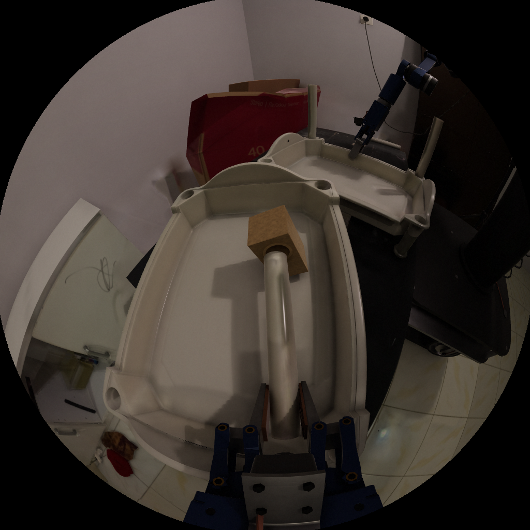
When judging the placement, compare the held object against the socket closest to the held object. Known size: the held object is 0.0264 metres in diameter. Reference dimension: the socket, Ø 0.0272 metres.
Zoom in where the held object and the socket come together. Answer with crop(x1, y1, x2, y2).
crop(210, 230, 330, 350)
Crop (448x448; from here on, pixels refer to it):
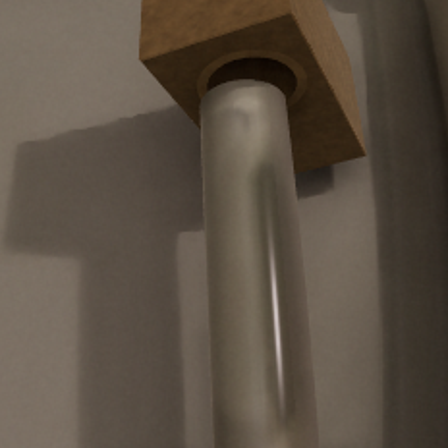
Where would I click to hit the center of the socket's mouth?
(252, 85)
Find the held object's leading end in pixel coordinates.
(242, 103)
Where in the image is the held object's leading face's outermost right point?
(285, 100)
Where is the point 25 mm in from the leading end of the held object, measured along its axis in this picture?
(248, 175)
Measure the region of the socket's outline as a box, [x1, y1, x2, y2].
[207, 57, 296, 111]
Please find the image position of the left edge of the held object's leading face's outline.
(199, 107)
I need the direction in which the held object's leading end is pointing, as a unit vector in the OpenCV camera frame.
[-0.04, -0.85, 0.53]
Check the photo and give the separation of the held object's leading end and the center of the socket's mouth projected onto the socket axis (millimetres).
2.2
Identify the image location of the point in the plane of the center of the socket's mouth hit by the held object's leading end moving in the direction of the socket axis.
(242, 98)
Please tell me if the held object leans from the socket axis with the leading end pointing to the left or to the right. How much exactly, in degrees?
1° left
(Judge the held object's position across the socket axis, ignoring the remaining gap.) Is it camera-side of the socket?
No.
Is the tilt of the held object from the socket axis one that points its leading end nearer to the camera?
Yes
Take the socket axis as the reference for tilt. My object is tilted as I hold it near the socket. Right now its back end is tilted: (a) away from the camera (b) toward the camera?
a
